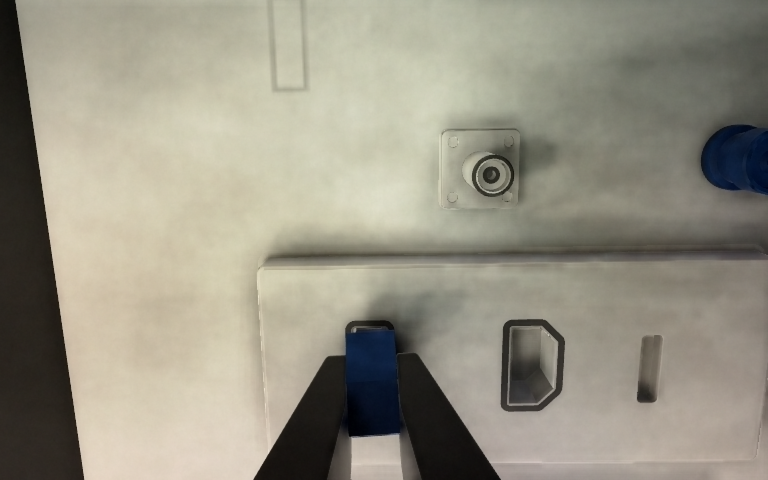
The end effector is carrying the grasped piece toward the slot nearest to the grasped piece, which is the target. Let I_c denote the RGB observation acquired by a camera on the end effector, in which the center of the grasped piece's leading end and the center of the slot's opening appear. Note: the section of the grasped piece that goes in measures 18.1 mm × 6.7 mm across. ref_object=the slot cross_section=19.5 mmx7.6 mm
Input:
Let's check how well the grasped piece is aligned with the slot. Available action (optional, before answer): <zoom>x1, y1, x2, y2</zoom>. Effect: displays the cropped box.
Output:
<zoom>260, 220, 520, 480</zoom>
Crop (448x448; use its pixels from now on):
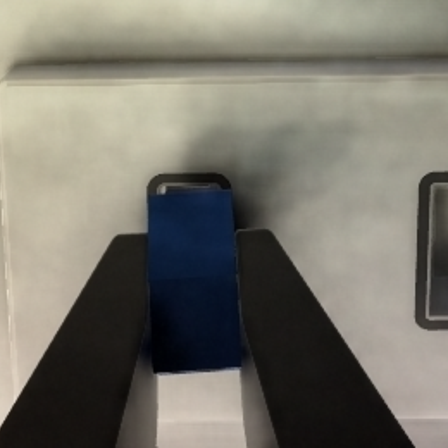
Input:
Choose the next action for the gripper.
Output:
Tilt the grasped piece's rear end 11 degrees to the far side, pivoting on its leading end. Roll it 3 degrees clockwise, as seen from its rear end. Shift the grasped piece 1 mm left and 2 mm to the far side. Then guide it straight in.
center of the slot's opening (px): (190, 255)
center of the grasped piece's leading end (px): (196, 257)
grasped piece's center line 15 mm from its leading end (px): (195, 292)
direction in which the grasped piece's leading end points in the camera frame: [-0.01, -0.03, 1.00]
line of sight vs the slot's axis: 25 degrees
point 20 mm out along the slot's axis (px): (185, 332)
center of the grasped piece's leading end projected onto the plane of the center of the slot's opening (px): (196, 243)
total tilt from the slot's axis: 11 degrees
